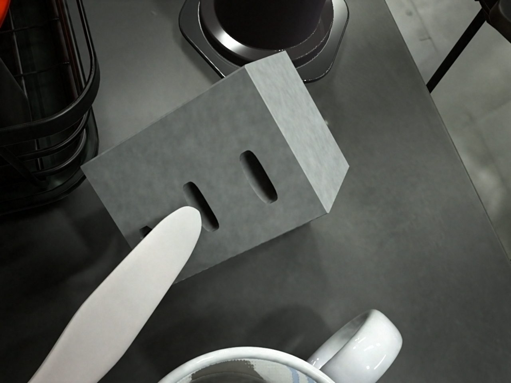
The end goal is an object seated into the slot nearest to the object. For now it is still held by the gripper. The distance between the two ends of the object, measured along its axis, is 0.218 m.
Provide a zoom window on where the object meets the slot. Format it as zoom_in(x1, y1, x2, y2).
zoom_in(80, 100, 280, 300)
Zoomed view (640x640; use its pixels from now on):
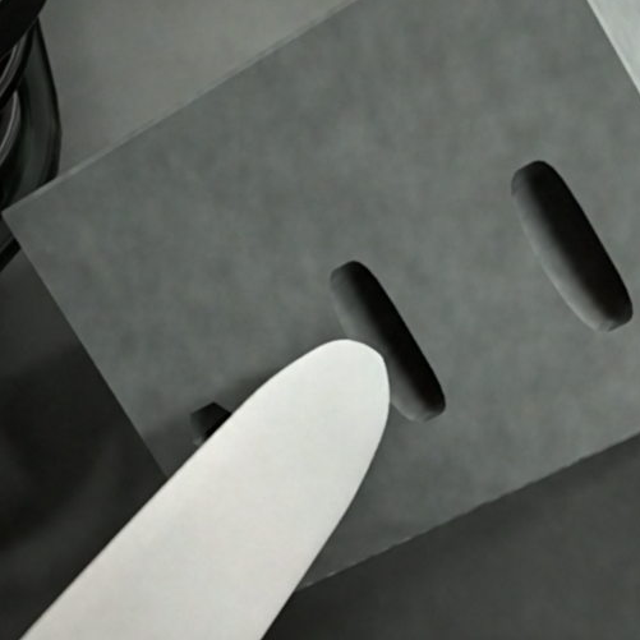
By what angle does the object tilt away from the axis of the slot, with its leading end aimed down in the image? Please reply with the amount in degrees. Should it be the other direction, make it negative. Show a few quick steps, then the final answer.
Leading end at (374,360)
30 mm back along its center line: (257,508)
If it were straight, that would be at (246,481)
The difference has a component of 26.4 px down in the image
At about 10.66 px/mm, that's 26.4 / 10.66 = 2.5 mm
Its back end leans asin(2.5 / 30) = 5° that way, so its leading end points up in the image
So: -5
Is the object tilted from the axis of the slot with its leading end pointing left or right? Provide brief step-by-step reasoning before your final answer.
Leading end at (374,360)
30 mm back along its center line: (257,508)
If it were straight, that would be at (246,481)
The difference has a component of 9.2 px right
At about 10.82 px/mm, that's 9.2 / 10.82 = 0.9 mm
Its back end leans asin(0.9 / 30) = 2° that way, so its leading end points left
So: Left
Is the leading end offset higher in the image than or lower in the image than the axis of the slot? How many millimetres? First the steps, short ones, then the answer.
Leading end at (374,360), slot at (383,344)
Gap along the axis ≈ 15.8 mm
Pushed straight in, it lands at (427,310)
Its miss has a component of 38.2 px up in the image
Scale that way ≈ 8.6 px/mm
Offset = 38.2 / 8.6 = 4.4 mm
So: 4.4 mm higher
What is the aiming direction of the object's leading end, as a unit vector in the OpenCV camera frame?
[0.24, -0.39, 0.89]
